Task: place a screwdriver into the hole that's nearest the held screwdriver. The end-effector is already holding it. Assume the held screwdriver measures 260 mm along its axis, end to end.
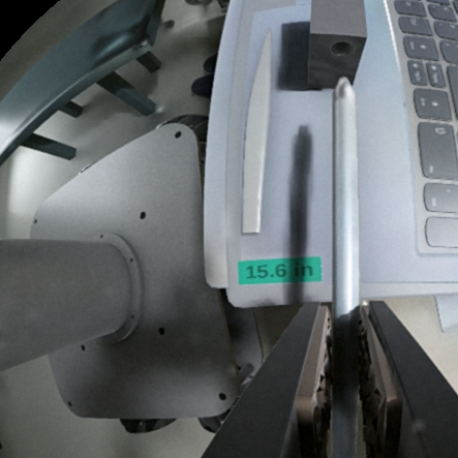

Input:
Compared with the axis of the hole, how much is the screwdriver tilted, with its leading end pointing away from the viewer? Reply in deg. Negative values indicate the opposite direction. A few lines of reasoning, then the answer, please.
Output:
If it were straight, the screwdriver would be seen about 51° from end-on
It's seen about 46° from end-on
Its rear end leans 51 - 46 = 5° toward the viewer, so its leading end points away from the viewer
=> 5
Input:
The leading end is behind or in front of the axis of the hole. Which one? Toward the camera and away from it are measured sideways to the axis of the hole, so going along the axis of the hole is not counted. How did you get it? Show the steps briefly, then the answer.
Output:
Leading end at [343, 77], hole at [342, 49]
Gap along the axis ≈ 19.6 mm
Pushed straight in, it lands at [342, 41]
Its miss has a component of 7.5 px toward the viewer
Scale that way ≈ 1.63 px/mm
Offset = 7.5 / 1.63 = 4.6 mm
=> In front
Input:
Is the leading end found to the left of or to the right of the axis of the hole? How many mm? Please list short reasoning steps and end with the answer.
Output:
Leading end at [343, 77], hole at [342, 49]
Gap along the axis ≈ 19.6 mm
Pushed straight in, it lands at [342, 41]
Its miss has a component of 0.3 px to the right
Scale that way ≈ 2.7 px/mm
Offset = 0.3 / 2.7 = 0.1 mm
=> 0.1 mm right
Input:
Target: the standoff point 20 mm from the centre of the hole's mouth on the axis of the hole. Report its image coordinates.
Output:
[343, 85]
